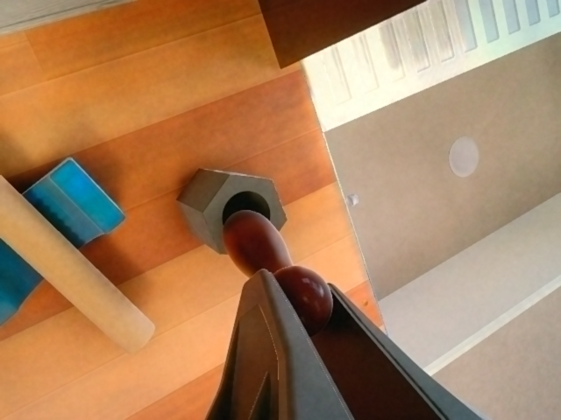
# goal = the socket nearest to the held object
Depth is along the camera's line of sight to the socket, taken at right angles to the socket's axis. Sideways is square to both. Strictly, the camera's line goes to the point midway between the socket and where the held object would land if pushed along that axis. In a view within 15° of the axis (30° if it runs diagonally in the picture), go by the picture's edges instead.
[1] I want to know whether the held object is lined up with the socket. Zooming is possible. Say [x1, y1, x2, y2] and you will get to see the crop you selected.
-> [180, 120, 380, 320]
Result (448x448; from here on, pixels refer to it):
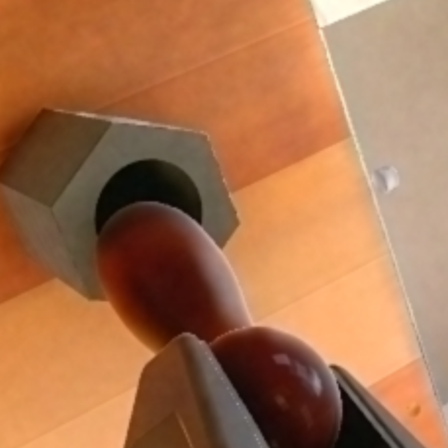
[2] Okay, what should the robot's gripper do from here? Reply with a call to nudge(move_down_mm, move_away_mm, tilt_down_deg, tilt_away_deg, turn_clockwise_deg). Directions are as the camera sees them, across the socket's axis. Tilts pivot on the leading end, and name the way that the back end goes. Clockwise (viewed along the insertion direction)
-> nudge(-5.5, 0.0, -9, 4, 0)
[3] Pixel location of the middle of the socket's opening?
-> [149, 216]
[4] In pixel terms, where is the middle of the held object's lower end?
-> [144, 248]
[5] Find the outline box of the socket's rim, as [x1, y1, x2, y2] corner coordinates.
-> [94, 159, 202, 272]
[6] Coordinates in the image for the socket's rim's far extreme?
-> [197, 237]
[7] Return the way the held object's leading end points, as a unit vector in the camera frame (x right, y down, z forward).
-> [-0.28, -0.24, 0.93]
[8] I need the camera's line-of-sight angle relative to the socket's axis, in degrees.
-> 22°
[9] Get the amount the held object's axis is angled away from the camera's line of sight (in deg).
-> 21°
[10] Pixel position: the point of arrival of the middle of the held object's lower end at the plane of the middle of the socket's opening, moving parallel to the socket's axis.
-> [136, 245]
